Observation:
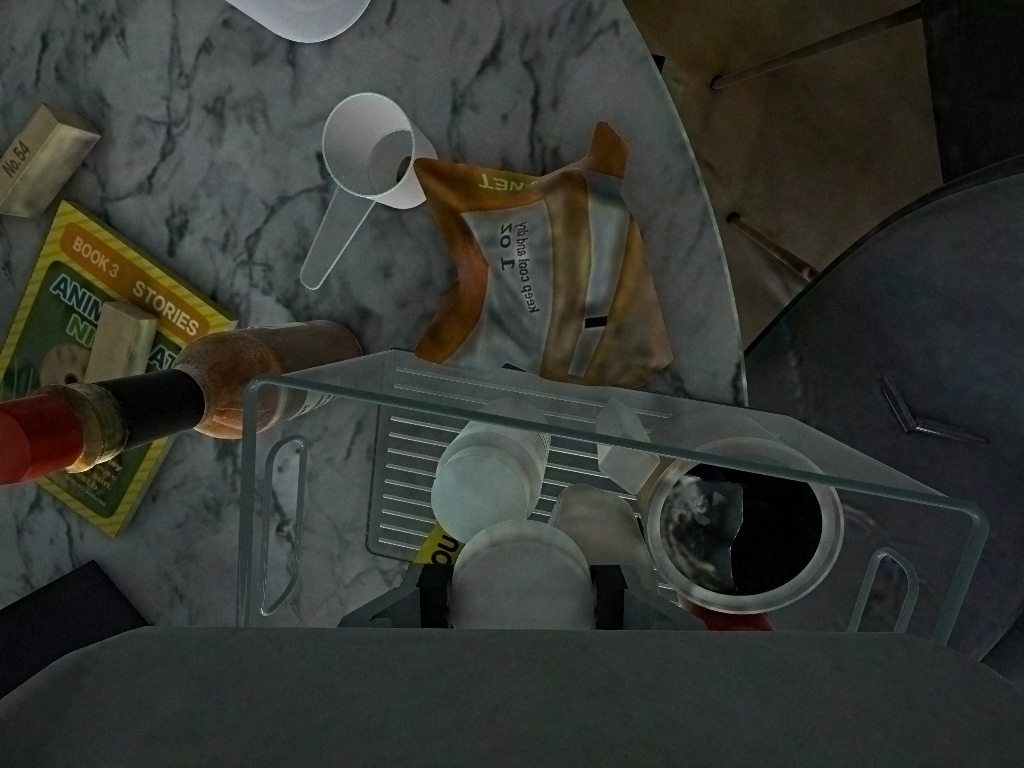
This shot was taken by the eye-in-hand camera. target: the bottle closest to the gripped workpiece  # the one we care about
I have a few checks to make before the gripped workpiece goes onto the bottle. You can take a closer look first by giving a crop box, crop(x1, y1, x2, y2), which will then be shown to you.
crop(350, 380, 730, 760)
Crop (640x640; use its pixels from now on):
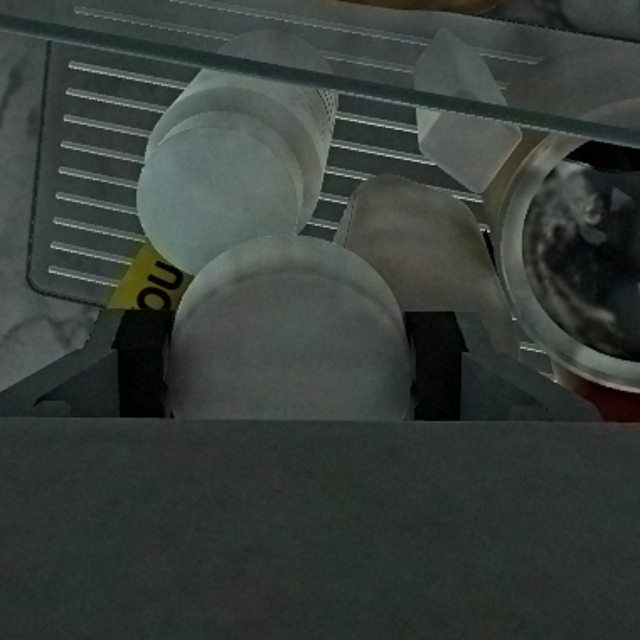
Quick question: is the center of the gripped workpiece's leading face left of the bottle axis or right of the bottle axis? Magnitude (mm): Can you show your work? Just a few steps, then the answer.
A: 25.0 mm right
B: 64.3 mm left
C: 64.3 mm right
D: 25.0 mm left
Leading end at [288, 340], bottle at [216, 205]
Gap along the axis ≈ 35.7 mm
Pushed straight on, it lands at [306, 255]
Its miss has a component of 101.8 px right
Scale that way ≈ 4.07 px/mm
Offset = 101.8 / 4.07 = 25.0 mm
=> A
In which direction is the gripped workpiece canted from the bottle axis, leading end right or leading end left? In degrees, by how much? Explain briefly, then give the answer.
Leading end at [288, 340]
10 mm back along its center line: [288, 372]
If it were straight, that would be at [282, 371]
The difference has a component of 6.8 px right
At about 5.28 px/mm, that's 6.8 / 5.28 = 1.3 mm
Its rear end leans asin(1.3 / 10) = 7° that way, so its leading end points left
=> left, 7°
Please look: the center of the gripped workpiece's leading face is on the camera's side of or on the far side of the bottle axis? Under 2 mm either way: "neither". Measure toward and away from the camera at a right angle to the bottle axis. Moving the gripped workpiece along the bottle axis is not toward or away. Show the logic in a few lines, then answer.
Leading end at [288, 340], bottle at [216, 205]
Gap along the axis ≈ 35.7 mm
Pushed straight on, it lands at [306, 255]
Its miss has a component of 15.7 px away from the camera
Scale that way ≈ 3.71 px/mm
Offset = 15.7 / 3.71 = 4.2 mm
=> far side
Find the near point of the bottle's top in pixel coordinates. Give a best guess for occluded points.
[240, 130]
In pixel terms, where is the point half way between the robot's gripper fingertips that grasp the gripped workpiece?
[288, 338]
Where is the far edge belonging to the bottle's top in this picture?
[192, 276]
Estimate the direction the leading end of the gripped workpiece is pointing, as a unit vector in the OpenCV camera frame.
[0.01, -0.20, 0.98]
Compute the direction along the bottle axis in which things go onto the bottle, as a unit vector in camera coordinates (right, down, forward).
[0.14, -0.19, 0.97]
